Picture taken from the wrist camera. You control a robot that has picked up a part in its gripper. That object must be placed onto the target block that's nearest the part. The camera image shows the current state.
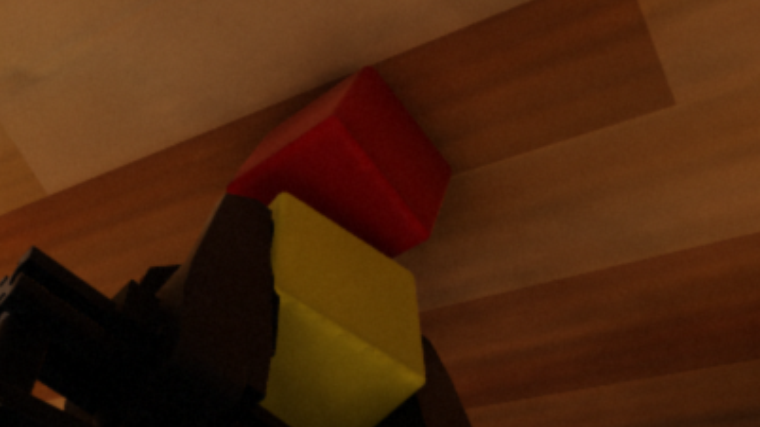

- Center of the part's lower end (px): (301, 282)
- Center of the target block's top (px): (322, 215)
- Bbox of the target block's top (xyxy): [220, 117, 431, 302]
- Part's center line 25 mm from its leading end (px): (296, 375)
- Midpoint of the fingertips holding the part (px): (302, 308)
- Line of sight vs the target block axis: 34.2 degrees
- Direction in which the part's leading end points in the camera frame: [0.10, -0.57, 0.82]
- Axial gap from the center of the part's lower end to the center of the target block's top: 12.6 mm
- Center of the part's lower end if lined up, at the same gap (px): (304, 250)
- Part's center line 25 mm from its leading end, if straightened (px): (257, 366)
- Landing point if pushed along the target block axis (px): (319, 246)
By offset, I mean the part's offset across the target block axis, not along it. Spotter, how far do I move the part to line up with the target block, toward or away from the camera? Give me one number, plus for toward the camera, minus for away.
+6.8 mm
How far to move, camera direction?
6.8 mm toward the camera.
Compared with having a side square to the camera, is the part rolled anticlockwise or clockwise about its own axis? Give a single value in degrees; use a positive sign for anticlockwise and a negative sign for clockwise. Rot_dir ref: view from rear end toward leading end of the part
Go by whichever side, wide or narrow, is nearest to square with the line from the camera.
-34.6
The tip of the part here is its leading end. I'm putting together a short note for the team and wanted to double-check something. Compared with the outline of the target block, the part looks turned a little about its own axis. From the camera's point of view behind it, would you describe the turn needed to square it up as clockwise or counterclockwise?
Clockwise
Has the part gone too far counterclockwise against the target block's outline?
Yes
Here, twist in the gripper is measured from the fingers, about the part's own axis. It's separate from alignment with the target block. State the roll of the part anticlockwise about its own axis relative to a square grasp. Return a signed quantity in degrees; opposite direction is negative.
6.2
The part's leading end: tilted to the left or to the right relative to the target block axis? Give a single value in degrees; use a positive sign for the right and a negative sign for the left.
-14.4
